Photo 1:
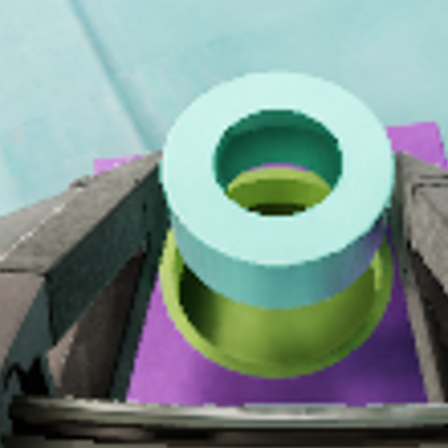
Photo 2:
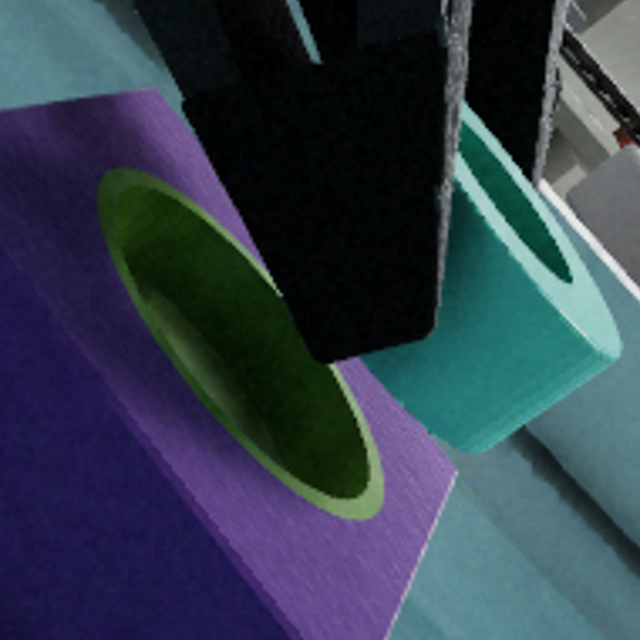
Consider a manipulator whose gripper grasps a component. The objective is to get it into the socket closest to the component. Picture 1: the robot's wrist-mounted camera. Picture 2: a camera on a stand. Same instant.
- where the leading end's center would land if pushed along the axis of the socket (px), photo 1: [280, 245]
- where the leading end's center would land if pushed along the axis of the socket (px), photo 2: [269, 373]
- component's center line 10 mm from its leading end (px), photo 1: [278, 186]
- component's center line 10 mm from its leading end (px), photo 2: [442, 241]
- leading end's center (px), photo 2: [372, 292]
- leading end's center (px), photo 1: [278, 212]
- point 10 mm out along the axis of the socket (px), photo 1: [275, 247]

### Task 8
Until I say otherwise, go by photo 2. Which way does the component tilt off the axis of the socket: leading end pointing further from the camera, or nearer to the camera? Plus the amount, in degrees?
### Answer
further, 1°
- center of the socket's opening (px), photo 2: [245, 337]
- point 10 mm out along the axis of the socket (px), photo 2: [311, 284]
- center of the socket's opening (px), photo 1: [276, 267]

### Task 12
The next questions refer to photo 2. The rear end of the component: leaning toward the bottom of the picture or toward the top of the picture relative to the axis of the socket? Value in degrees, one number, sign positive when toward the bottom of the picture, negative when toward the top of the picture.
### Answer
+2

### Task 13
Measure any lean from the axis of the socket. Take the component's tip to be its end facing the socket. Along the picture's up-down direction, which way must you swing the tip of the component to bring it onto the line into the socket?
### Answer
Downward

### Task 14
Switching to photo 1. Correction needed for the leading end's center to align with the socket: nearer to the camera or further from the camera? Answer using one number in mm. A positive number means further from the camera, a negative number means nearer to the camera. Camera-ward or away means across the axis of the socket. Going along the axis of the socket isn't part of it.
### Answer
-5.1

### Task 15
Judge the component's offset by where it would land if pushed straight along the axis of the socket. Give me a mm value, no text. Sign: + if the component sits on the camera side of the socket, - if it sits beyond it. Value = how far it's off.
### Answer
-5.1

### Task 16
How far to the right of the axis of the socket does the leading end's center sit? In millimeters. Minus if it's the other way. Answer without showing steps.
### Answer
+1.0

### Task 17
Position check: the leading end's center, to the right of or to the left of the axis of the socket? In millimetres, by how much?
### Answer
right, 1.0 mm
